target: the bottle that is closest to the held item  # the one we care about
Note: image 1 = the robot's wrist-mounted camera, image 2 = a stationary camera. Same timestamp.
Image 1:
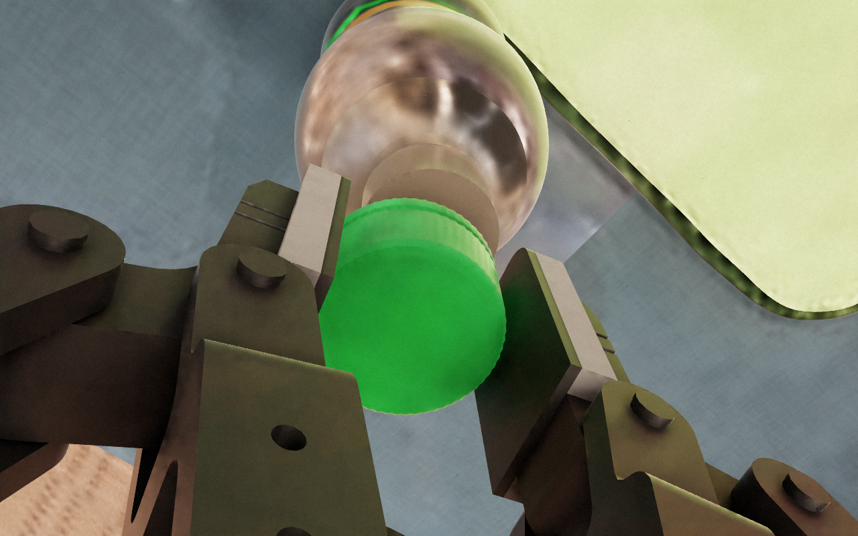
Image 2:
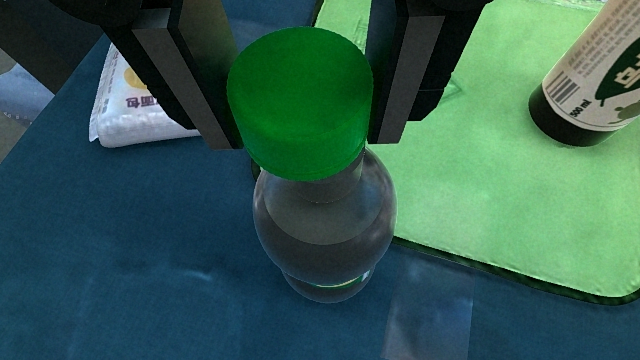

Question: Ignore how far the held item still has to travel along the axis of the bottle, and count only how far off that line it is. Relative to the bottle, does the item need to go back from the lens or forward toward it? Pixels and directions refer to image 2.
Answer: Back from the lens, 3.5 mm.
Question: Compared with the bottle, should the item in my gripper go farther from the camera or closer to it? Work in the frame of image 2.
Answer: It should go farther from the camera.
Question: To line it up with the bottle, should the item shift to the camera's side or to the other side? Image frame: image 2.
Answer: the other side
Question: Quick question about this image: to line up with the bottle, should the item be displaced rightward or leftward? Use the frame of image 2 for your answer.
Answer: It should be displaced rightward.
